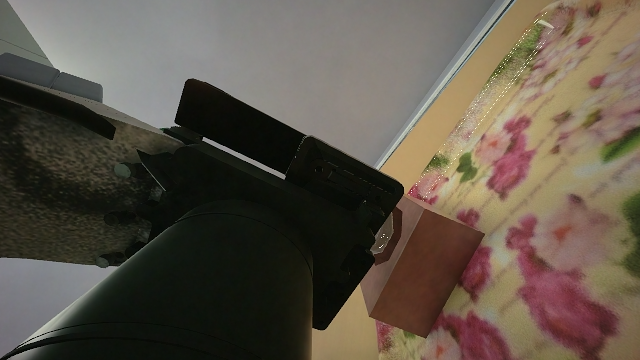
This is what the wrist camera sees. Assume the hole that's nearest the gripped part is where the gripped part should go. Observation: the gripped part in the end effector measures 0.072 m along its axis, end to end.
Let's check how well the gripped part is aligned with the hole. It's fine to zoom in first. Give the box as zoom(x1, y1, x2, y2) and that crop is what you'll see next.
zoom(320, 160, 450, 290)
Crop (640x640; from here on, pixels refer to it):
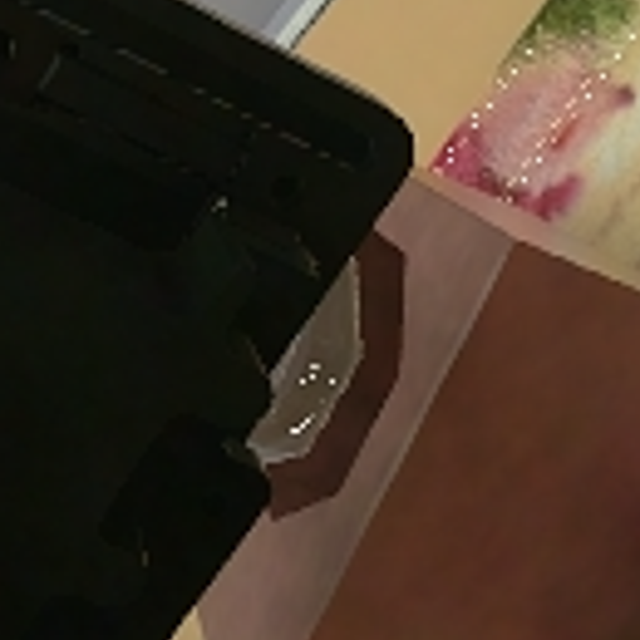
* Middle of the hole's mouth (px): (319, 364)
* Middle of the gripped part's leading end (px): (272, 342)
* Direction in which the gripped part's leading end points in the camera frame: [0.87, 0.38, 0.33]
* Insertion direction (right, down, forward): [0.92, 0.38, 0.05]
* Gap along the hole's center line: 6.4 mm
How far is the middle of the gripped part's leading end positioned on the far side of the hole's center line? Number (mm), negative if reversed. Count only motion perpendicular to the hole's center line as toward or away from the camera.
8.0
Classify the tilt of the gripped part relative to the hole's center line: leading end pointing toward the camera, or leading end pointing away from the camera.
Away
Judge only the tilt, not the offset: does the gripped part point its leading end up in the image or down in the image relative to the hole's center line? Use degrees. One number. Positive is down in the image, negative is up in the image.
-0.9
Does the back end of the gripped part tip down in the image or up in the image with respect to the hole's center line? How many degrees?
Down, 0.9°
